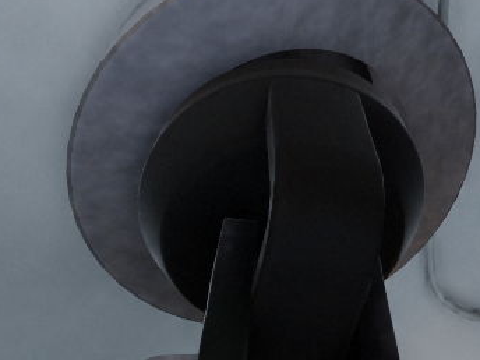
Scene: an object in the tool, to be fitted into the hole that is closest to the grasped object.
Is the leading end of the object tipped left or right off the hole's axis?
Right

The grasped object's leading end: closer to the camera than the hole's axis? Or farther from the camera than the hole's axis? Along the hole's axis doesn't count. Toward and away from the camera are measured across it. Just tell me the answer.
Closer

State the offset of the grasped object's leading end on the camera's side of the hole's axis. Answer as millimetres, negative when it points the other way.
2.1

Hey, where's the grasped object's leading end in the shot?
(284, 178)

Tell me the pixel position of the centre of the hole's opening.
(294, 164)

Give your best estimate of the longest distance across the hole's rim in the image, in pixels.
254 px

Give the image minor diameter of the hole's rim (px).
207 px

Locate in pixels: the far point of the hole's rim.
(324, 256)

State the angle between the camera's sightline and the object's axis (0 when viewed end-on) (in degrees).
36°

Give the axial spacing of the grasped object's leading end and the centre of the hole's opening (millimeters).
7.2 mm

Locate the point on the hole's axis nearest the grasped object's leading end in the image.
(299, 178)
